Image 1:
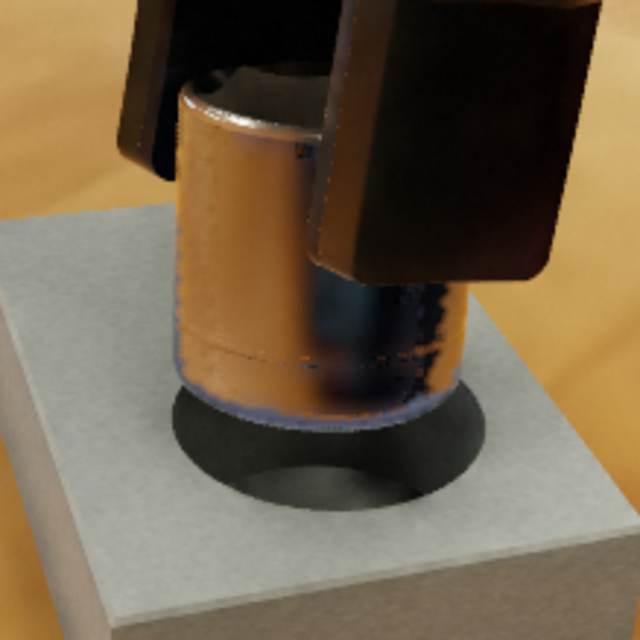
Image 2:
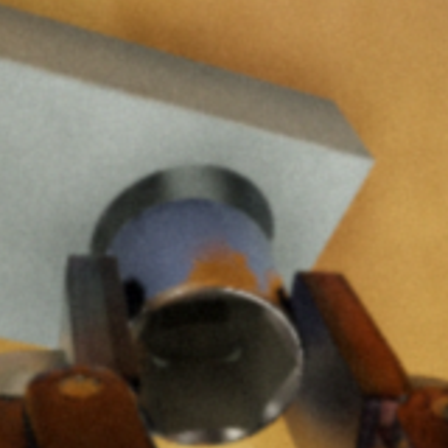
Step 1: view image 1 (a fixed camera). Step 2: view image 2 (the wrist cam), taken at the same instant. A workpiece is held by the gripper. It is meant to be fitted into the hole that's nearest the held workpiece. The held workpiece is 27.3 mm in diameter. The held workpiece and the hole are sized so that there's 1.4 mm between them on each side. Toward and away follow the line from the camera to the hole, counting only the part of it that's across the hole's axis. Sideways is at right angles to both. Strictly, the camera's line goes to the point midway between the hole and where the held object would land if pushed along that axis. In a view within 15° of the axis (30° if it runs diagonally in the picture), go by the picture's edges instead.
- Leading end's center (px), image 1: (316, 381)
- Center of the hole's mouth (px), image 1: (329, 416)
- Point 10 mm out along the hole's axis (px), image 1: (334, 327)
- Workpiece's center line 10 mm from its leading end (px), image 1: (322, 281)
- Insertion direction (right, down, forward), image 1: [-0.07, 0.85, 0.52]
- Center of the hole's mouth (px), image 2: (182, 243)
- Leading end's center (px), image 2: (186, 269)
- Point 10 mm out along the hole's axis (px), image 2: (197, 281)
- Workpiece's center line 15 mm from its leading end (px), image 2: (197, 320)
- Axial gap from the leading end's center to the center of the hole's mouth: 4.5 mm
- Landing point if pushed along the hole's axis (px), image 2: (180, 252)
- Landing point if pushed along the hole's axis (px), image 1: (314, 421)

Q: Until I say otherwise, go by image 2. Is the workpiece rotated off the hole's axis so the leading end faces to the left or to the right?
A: Right

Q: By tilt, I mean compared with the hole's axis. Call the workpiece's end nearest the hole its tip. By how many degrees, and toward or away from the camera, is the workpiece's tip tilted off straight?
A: 10 degrees, away from the camera.

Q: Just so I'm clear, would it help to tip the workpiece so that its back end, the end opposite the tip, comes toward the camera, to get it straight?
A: No

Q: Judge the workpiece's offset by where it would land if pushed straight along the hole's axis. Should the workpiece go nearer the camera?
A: Yes
